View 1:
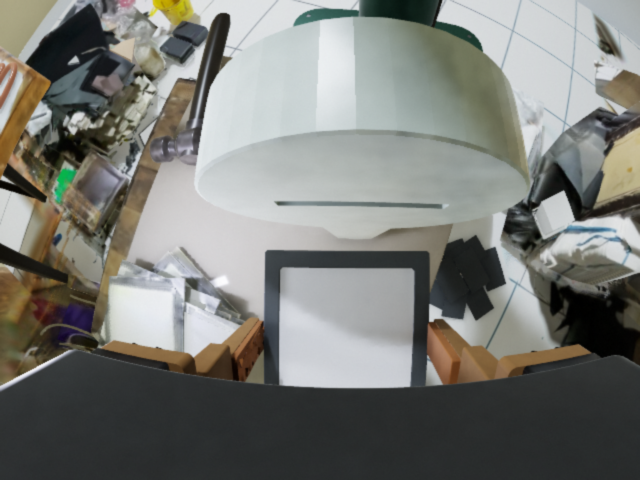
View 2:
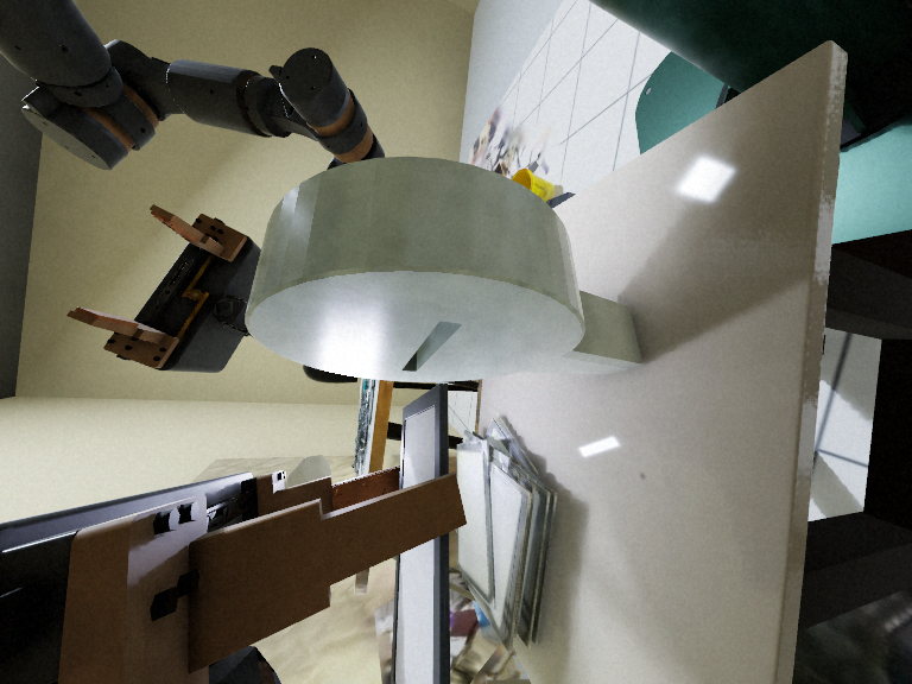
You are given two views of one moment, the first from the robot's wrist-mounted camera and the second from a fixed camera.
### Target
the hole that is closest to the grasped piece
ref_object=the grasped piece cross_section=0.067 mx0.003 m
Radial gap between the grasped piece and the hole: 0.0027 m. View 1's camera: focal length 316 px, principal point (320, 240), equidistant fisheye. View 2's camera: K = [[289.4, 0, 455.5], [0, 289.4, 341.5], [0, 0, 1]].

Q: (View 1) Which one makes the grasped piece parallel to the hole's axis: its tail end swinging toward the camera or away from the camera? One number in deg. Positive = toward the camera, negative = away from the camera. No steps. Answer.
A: 0
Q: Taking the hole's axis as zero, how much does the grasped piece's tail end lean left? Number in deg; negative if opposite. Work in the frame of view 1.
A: -1
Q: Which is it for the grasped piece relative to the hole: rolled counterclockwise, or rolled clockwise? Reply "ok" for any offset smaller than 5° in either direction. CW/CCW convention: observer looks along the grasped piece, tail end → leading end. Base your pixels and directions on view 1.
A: ok
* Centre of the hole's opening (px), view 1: (362, 204)
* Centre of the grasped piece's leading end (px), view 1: (347, 250)
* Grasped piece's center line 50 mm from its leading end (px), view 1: (345, 372)
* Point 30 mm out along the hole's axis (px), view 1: (361, 277)
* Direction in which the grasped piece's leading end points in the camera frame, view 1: [0.02, -0.99, 0.12]
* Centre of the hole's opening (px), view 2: (424, 352)
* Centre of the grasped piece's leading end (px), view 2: (420, 398)
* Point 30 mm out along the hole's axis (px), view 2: (423, 422)
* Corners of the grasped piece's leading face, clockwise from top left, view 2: (403, 407), (439, 382), (448, 383), (408, 407)
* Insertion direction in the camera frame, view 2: [-0.02, -0.94, 0.33]
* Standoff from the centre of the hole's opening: 19.3 mm
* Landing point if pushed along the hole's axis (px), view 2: (421, 356)
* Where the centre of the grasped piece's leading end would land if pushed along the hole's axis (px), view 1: (348, 203)
